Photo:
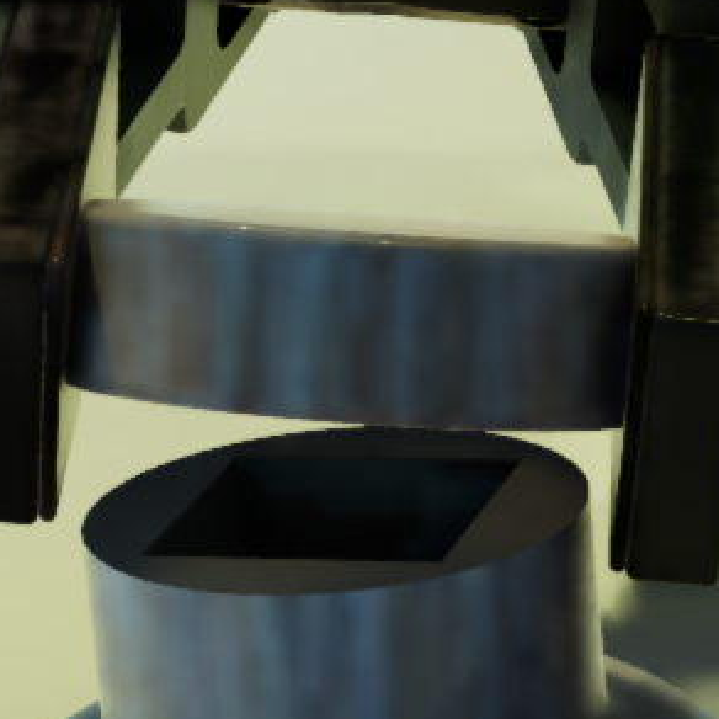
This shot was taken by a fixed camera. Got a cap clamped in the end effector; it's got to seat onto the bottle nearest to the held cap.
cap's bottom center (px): (348, 401)
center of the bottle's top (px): (334, 506)
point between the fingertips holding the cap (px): (339, 436)
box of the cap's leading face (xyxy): [54, 371, 643, 433]
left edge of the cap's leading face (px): (54, 379)
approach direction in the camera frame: [0.11, 0.96, 0.27]
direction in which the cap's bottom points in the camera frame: [-0.07, 1.00, 0.05]
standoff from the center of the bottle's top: 7.5 mm
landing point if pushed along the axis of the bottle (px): (358, 505)
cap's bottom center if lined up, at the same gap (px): (324, 402)
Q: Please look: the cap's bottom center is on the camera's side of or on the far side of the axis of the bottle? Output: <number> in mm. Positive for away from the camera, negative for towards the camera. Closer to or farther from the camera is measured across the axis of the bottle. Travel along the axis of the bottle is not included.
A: -0.2
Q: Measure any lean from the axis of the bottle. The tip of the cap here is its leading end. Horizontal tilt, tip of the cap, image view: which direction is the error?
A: Left
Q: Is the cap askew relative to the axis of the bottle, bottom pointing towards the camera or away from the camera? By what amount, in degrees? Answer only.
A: 13° towards
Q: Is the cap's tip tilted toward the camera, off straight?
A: Yes.
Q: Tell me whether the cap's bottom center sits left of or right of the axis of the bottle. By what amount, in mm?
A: 1.6 mm right
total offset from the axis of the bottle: 1.7 mm
